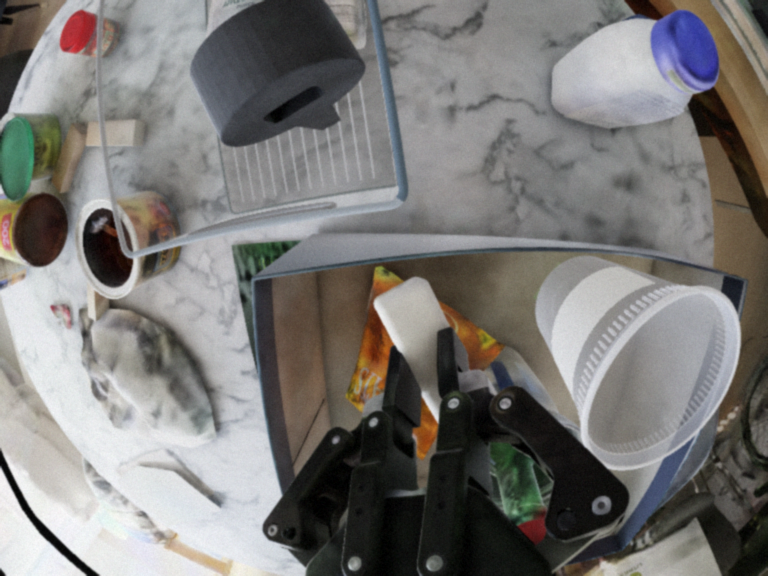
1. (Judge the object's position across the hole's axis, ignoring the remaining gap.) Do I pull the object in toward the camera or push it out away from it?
Push it out away from the camera, 18.7 mm.

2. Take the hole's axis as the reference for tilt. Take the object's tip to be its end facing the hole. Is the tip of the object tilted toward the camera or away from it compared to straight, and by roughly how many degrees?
Away from the camera, 4°

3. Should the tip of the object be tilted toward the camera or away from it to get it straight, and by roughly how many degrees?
Toward the camera, 4°
